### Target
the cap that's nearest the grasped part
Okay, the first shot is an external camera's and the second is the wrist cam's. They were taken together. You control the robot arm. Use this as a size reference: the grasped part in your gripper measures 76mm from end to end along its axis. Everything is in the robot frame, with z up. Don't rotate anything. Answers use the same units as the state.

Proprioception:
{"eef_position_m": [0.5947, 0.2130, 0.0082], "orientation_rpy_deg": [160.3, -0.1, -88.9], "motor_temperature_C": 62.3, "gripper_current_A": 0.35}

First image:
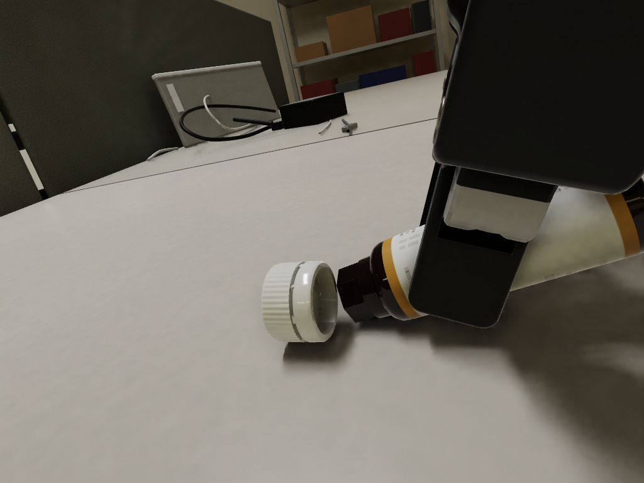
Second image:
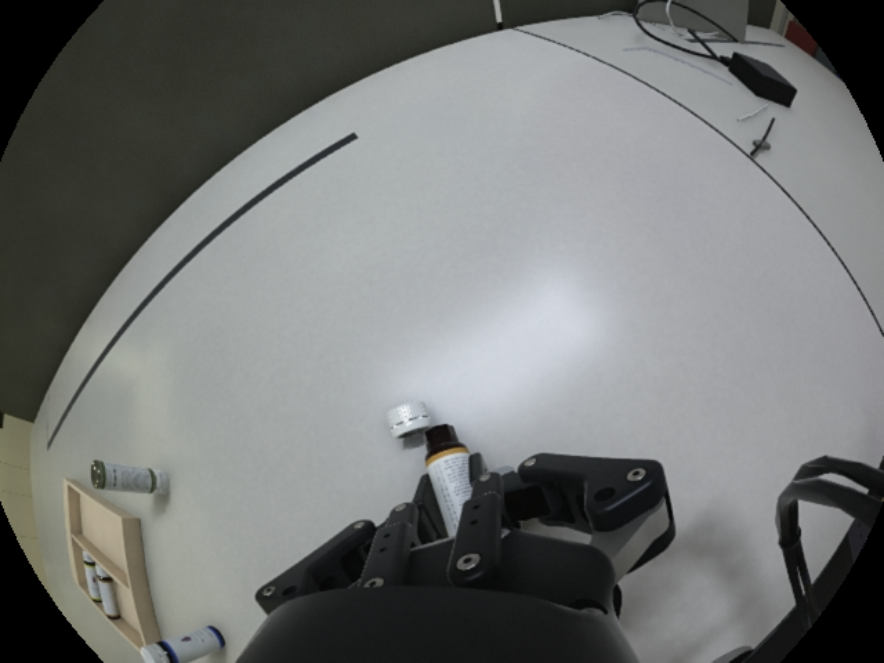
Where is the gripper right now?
[0.5947, 0.2130, 0.0082]
